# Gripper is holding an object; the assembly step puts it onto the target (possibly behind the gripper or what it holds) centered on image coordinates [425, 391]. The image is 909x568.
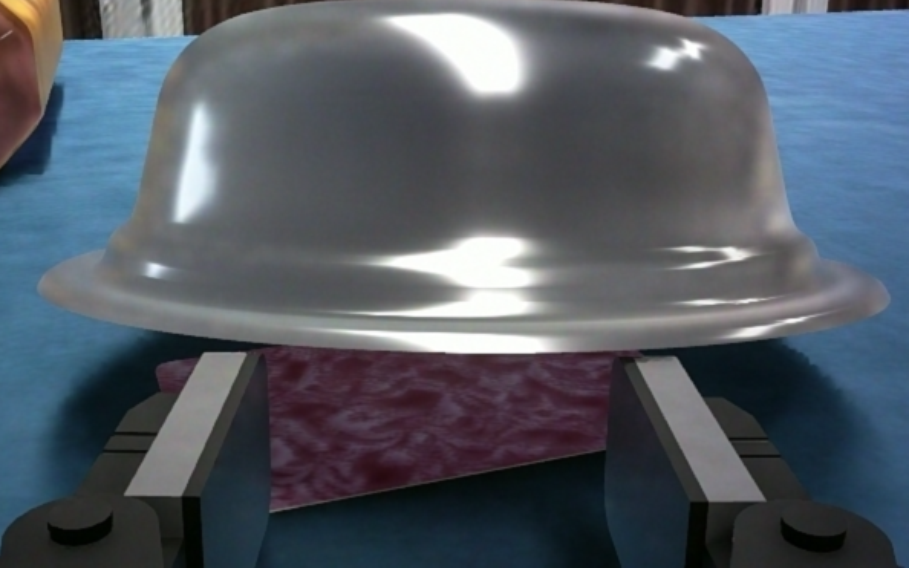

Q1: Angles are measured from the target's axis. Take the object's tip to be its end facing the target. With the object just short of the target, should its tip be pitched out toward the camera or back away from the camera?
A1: Back away from the camera
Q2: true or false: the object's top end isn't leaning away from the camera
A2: false
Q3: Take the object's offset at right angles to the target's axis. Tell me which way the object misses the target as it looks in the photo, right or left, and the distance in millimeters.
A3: Right, 5.7 millimeters
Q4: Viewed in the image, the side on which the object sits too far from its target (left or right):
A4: Right
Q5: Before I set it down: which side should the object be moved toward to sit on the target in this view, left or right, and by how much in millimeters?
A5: Left, 5.7 millimeters
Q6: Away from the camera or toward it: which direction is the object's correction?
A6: Toward the camera.
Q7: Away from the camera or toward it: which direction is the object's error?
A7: Away from the camera.
